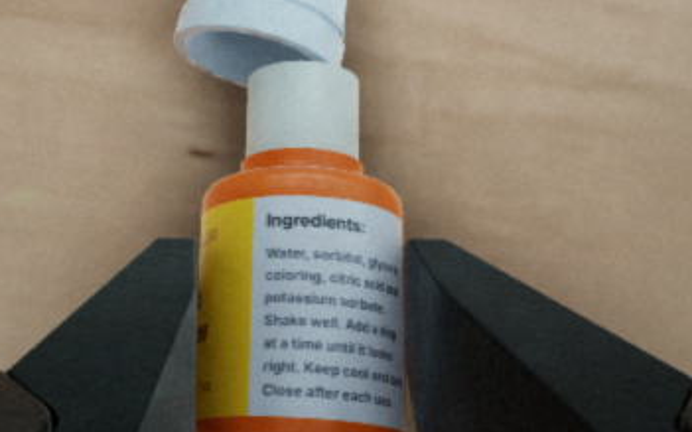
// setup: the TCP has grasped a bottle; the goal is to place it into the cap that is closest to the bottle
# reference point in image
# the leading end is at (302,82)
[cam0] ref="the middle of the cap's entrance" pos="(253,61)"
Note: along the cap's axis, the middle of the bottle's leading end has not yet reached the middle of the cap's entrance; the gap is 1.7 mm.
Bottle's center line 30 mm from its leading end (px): (298,391)
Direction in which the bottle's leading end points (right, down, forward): [0.07, -0.93, 0.36]
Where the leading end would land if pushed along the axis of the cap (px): (306,66)
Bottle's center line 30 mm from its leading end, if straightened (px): (228,381)
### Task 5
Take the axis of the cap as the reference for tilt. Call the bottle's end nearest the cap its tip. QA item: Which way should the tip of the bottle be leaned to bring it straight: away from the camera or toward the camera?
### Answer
The tip should be leaned 3° toward the camera.
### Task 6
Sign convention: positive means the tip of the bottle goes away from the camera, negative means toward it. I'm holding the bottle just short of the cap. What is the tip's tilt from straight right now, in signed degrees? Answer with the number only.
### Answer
3
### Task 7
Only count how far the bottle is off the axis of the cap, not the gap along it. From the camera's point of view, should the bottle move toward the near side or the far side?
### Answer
Toward the far side.
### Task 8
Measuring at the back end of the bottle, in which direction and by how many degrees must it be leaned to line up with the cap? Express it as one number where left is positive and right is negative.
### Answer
+12°
